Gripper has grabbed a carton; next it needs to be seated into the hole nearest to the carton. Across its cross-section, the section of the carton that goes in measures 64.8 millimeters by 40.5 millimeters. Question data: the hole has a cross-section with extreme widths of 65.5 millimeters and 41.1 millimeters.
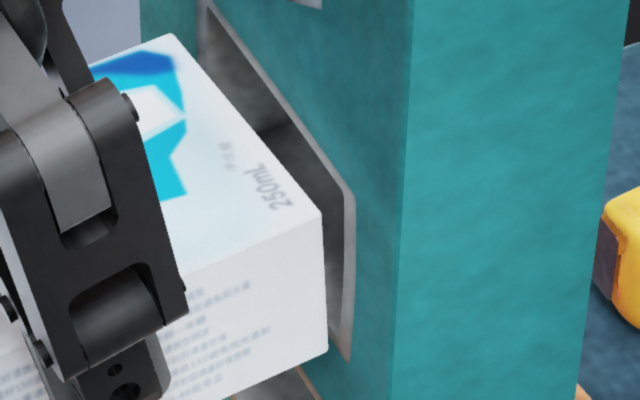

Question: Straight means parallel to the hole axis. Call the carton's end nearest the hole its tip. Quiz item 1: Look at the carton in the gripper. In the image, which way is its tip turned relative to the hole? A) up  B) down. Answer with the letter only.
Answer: A
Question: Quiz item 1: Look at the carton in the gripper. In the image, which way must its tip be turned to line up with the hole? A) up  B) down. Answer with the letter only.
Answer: B
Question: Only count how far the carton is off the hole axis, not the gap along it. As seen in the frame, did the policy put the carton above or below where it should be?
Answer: Below
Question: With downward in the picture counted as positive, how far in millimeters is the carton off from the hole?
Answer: +2 mm
